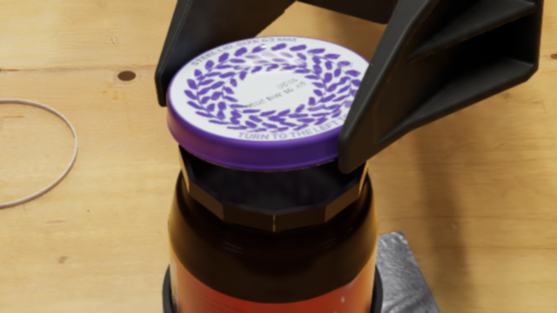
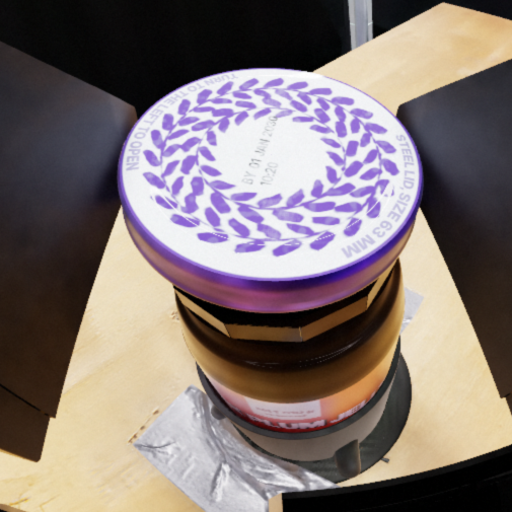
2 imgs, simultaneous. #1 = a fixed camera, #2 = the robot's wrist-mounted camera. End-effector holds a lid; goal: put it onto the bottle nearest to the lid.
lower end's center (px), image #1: (275, 110)
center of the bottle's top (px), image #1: (274, 146)
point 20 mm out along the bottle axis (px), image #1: (275, 98)
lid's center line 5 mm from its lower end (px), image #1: (274, 96)
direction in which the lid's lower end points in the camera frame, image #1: [0.05, 0.83, 0.56]
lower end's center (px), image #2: (270, 176)
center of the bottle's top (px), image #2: (277, 220)
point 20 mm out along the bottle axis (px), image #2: (266, 159)
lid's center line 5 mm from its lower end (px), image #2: (270, 160)
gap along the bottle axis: 14.9 mm
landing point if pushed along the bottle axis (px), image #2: (277, 220)
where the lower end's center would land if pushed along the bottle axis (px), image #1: (274, 146)
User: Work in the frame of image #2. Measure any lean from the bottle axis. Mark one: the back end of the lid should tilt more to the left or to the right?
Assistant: left
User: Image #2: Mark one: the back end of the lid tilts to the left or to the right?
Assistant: right
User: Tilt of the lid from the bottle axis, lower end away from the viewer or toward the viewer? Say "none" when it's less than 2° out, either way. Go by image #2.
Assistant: away
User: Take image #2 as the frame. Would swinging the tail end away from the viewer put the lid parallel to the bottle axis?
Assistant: yes
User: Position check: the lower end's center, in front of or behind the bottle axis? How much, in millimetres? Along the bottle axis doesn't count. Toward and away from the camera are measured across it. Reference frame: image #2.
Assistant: 0.0 mm
